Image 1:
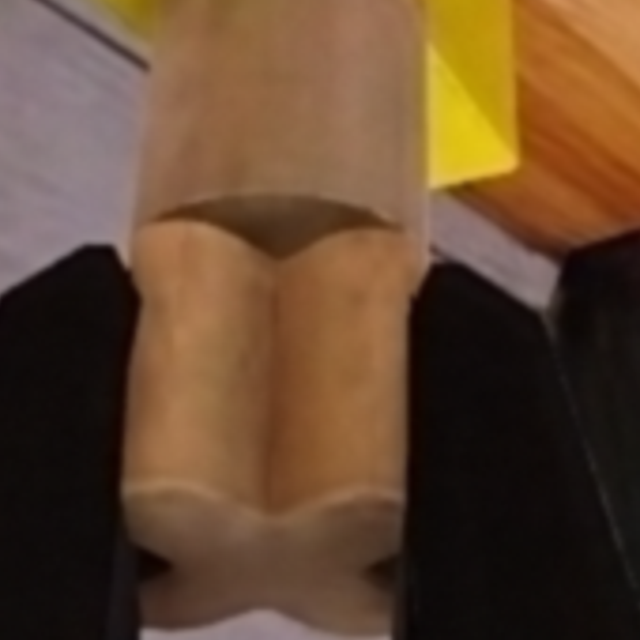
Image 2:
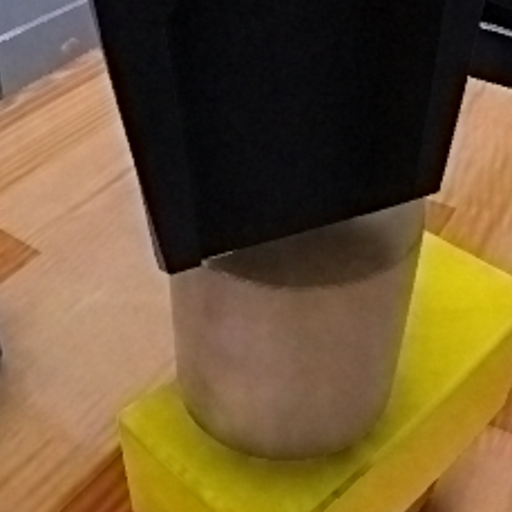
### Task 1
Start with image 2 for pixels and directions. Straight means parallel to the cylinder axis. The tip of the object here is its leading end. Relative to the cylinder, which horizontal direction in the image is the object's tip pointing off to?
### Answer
Right
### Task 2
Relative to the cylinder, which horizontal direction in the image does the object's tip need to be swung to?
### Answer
Left
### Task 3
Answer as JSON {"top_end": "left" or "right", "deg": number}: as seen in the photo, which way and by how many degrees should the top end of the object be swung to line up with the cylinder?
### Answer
{"top_end": "right", "deg": 8}
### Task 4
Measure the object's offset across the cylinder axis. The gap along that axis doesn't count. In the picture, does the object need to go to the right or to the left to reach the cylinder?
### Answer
It needs to go to the right.
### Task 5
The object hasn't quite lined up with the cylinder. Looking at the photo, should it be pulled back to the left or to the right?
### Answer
It should be pulled back to the right.
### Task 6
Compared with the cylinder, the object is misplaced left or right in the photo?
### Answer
Left
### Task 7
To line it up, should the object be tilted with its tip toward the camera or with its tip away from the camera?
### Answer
Tilt it 2° with its tip toward the camera.
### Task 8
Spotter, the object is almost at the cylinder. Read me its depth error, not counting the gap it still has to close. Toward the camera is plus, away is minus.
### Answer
+1.1 mm
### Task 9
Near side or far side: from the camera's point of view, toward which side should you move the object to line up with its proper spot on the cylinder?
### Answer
Far side
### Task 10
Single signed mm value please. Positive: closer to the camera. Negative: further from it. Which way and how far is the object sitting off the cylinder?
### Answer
1.1
